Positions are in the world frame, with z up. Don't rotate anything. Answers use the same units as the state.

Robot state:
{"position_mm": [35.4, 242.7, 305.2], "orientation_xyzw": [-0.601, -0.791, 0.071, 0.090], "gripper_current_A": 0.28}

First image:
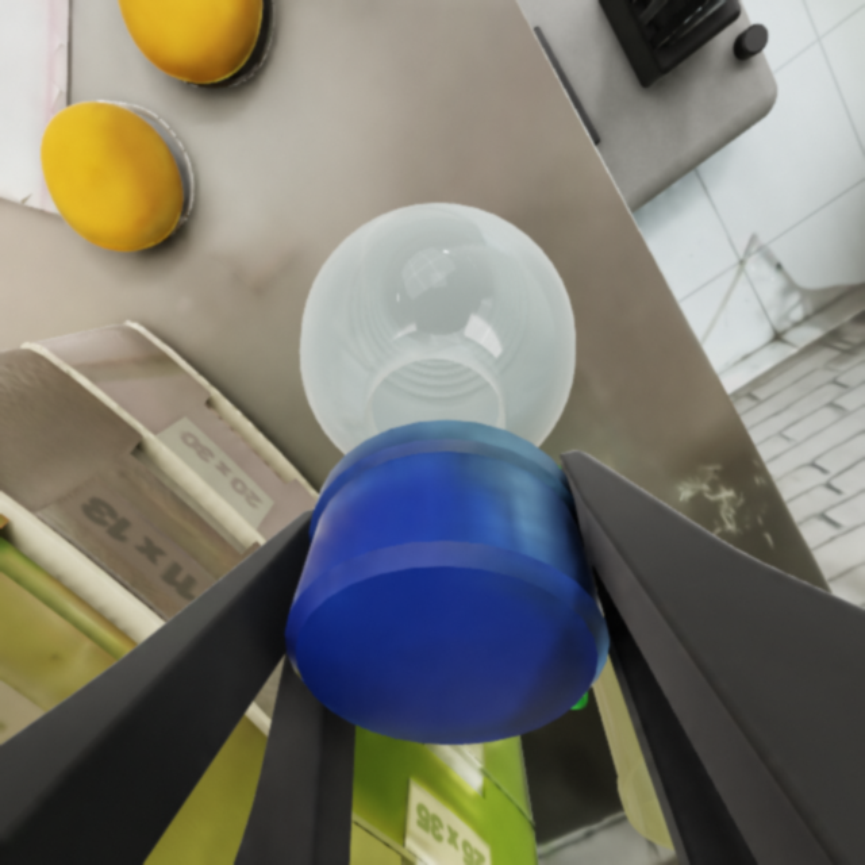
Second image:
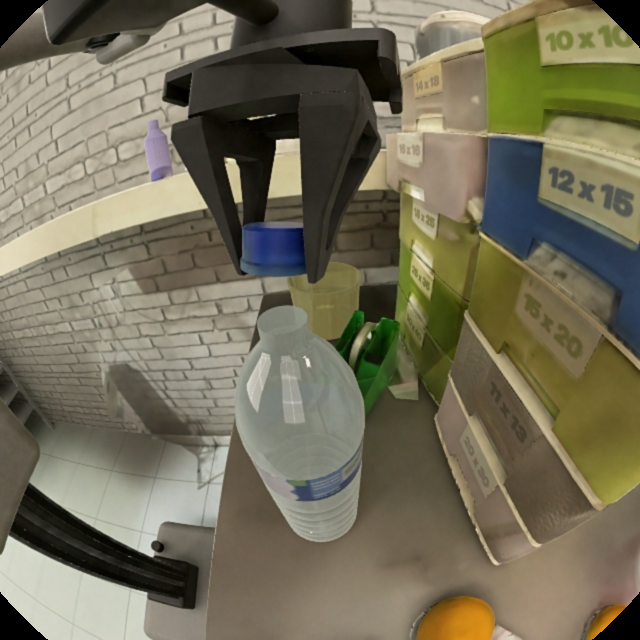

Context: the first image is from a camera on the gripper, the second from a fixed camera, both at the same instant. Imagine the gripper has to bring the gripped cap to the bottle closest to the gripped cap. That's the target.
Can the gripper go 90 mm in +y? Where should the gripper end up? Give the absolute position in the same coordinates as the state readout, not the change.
[35.4, 332.7, 305.2]
